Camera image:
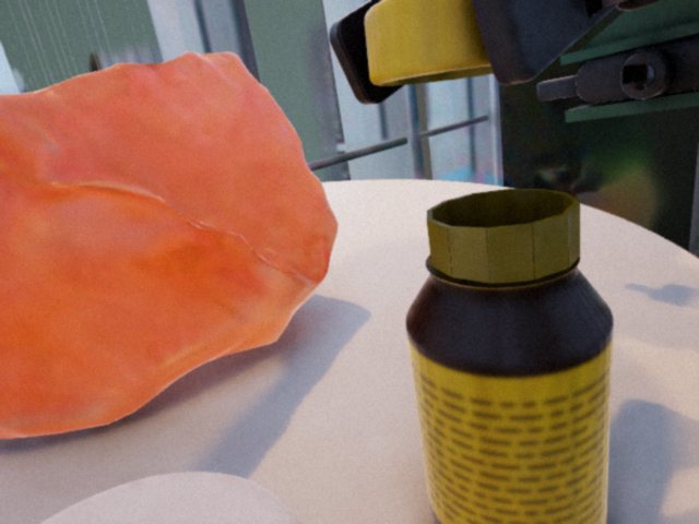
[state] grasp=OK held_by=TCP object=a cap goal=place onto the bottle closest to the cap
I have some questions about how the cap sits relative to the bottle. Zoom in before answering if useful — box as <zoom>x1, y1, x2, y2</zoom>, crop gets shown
<zoom>299, 0, 699, 400</zoom>
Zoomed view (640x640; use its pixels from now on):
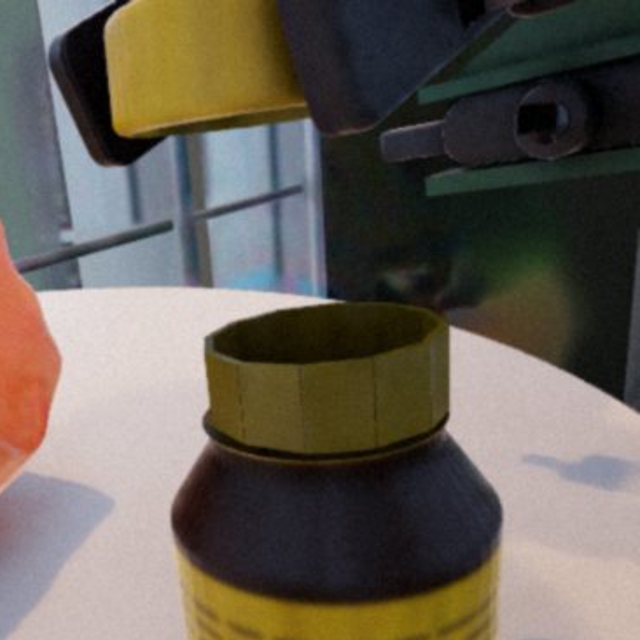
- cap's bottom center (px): (256, 121)
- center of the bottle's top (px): (318, 330)
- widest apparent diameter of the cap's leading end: 297 px
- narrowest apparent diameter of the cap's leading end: 16 px
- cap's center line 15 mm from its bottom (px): (249, 9)
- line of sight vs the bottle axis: 75°
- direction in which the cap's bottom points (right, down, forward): [0.13, 0.95, 0.28]
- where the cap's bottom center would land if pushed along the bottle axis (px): (271, 327)

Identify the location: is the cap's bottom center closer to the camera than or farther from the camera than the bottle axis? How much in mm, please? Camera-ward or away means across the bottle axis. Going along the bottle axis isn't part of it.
farther, 4 mm

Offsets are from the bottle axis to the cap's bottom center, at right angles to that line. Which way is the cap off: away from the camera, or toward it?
away

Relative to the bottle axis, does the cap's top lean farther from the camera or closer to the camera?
farther

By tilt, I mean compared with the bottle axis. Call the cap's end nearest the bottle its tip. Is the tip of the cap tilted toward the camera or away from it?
toward

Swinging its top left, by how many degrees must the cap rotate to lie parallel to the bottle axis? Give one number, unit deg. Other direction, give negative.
1

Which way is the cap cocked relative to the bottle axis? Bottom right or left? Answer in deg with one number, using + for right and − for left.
-1
